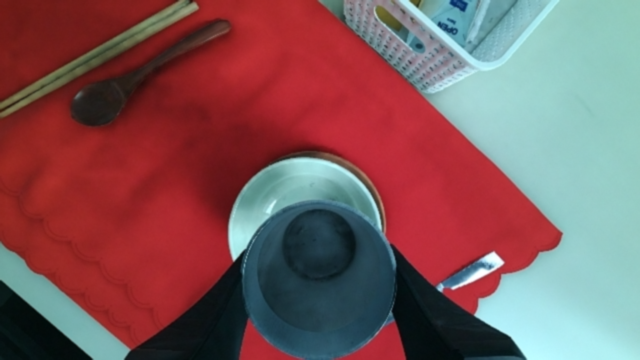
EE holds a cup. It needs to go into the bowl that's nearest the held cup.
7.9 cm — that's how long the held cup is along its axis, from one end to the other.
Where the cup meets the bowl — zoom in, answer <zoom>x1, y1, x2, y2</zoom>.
<zoom>110, 40, 430, 360</zoom>
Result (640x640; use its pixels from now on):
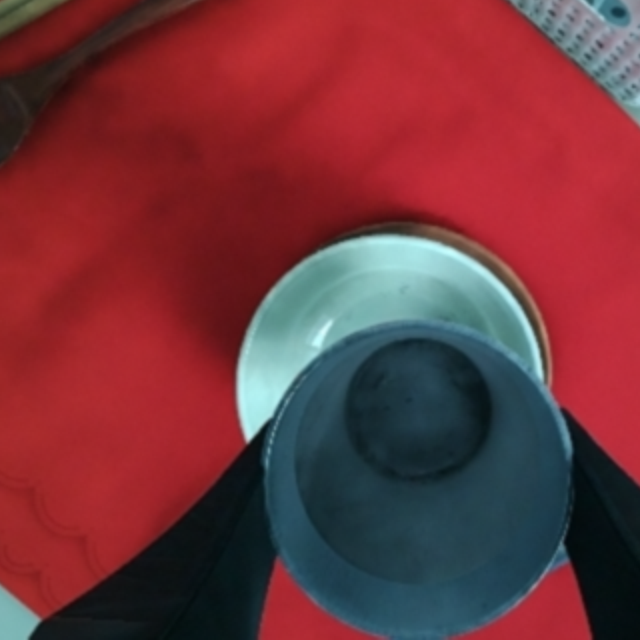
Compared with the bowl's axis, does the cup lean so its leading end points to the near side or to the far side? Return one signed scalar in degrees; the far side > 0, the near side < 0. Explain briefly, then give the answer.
Leading end at x=418, y=408
50 mm back along its center line: x=418, y=443
If it were straight, that would be at x=417, y=456
The difference has a component of 12.6 px to the near side
At about 3.26 px/mm, that's 12.6 / 3.26 = 3.9 mm
Its rear end leans asin(3.9 / 50) = 4° that way, so its leading end points to the far side
=> 4
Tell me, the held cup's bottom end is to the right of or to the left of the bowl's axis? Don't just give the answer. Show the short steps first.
Leading end at x=418, y=408, bowl at x=389, y=389
Gap along the axis ≈ 3.6 mm
Pushed straight in, it lands at x=418, y=405
Its miss has a component of 29.7 px right
Scale that way ≈ 2.41 px/mm
Offset = 29.7 / 2.41 = 12.3 mm
=> Right
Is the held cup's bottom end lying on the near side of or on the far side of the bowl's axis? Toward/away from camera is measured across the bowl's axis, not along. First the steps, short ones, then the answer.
Leading end at x=418, y=408, bowl at x=389, y=389
Gap along the axis ≈ 3.6 mm
Pushed straight in, it lands at x=418, y=405
Its miss has a component of 12.7 px to the far side
Scale that way ≈ 2.39 px/mm
Offset = 12.7 / 2.39 = 5.3 mm
=> Far side
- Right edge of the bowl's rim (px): x=535, y=406
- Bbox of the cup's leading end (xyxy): [348, 337, 488, 479]
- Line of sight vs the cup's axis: 12°
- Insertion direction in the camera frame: [0.00, -0.03, 1.00]
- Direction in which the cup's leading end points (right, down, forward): [0.00, 0.05, 1.00]
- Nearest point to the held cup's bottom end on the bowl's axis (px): x=389, y=391
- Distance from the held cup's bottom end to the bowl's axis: 13.4 mm
